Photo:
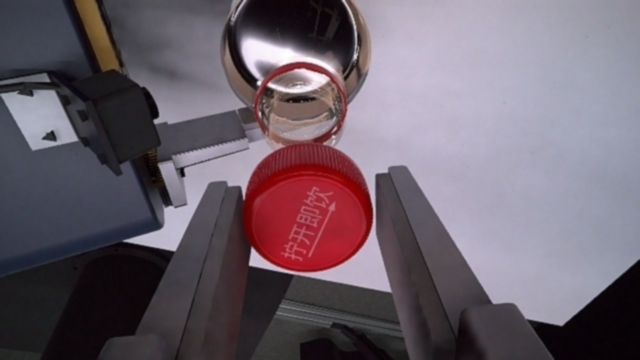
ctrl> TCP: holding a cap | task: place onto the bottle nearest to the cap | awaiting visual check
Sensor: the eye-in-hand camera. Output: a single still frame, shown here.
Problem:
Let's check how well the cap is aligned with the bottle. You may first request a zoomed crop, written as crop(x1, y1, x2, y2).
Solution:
crop(180, 70, 440, 330)
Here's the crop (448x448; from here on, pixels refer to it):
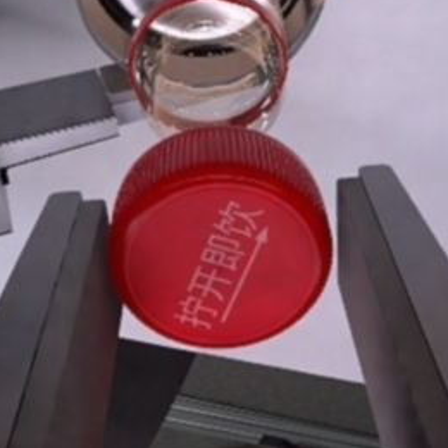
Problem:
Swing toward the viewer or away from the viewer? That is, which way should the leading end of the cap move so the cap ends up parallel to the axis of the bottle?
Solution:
Toward
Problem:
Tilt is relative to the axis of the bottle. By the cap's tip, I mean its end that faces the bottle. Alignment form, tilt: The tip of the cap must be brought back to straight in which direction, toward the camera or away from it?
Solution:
The tip must be brought back 8° toward the camera.
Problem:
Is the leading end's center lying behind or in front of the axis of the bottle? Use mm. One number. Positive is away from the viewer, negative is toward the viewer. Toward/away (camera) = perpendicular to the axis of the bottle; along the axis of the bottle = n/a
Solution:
0.5
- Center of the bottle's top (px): [211, 100]
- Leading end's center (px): [219, 218]
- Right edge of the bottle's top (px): [282, 95]
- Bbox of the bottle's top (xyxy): [140, 36, 281, 158]
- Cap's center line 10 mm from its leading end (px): [221, 257]
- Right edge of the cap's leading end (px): [322, 210]
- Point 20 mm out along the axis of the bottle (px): [216, 165]
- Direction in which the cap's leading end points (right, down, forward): [-0.05, -0.48, 0.87]
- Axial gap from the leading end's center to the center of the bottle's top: 32.3 mm
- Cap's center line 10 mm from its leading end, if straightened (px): [223, 266]
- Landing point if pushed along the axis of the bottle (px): [210, 103]
